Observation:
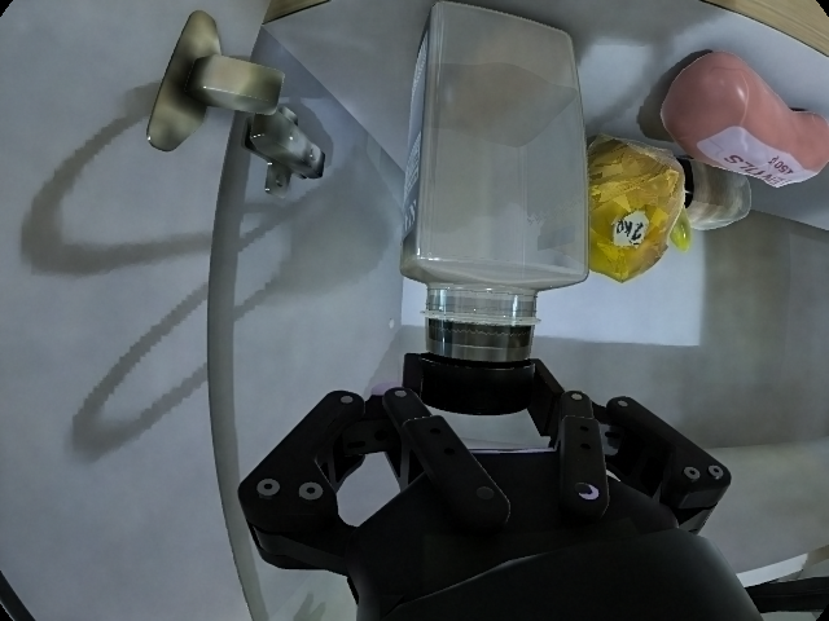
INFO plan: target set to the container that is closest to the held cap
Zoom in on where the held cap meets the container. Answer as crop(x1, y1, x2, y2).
crop(400, 280, 580, 460)
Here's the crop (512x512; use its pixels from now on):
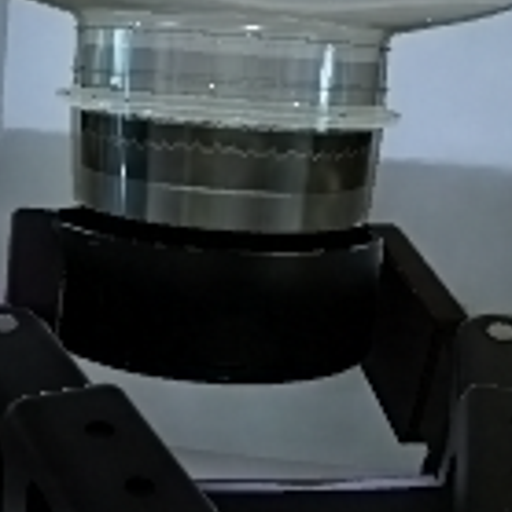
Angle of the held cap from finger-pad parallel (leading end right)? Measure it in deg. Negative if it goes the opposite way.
0
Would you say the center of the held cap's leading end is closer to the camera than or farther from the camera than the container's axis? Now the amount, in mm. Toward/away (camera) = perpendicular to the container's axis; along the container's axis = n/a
Hard to tell from this view: somewhere between 14.0 mm closer and 4.0 mm farther. A closer look or another angle would help.
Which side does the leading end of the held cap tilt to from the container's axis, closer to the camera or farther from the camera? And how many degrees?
1° farther
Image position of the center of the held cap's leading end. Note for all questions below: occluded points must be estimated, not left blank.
(216, 224)
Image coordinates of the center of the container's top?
(220, 205)
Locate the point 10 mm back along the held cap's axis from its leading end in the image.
(211, 283)
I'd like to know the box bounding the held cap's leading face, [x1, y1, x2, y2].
[50, 201, 383, 254]
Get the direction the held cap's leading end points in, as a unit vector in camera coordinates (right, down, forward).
[0.06, -1.00, -0.01]
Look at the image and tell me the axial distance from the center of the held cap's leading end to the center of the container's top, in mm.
3.1
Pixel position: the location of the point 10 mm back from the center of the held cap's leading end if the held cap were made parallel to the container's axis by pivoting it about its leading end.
(211, 283)
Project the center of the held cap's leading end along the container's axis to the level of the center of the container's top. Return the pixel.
(217, 205)
